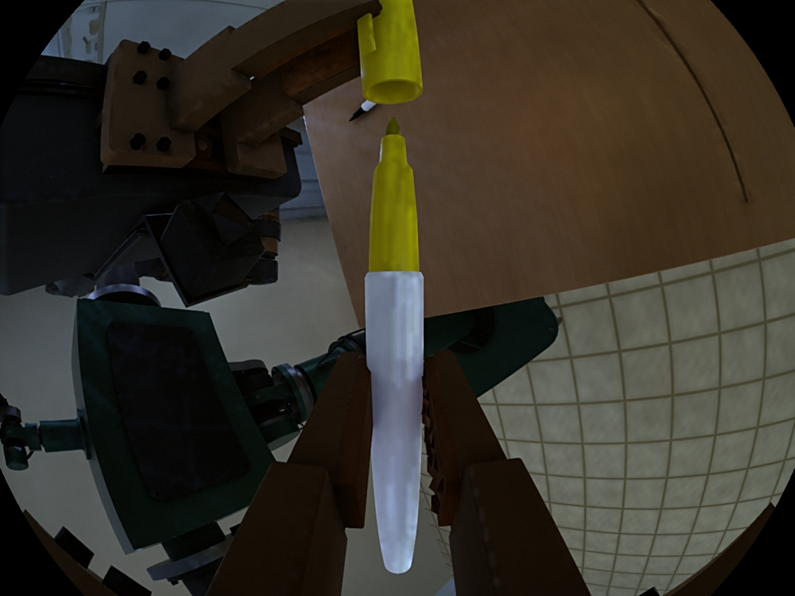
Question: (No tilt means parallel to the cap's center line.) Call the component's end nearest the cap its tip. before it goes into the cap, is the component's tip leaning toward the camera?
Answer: no
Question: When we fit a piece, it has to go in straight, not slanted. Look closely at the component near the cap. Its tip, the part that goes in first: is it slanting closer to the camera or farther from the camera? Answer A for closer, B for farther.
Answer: B
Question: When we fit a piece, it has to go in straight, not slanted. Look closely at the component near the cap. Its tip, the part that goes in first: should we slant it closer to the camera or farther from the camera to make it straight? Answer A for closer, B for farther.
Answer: A
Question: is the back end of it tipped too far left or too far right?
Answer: left
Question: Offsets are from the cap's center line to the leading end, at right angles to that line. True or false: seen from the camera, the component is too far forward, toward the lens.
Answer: False
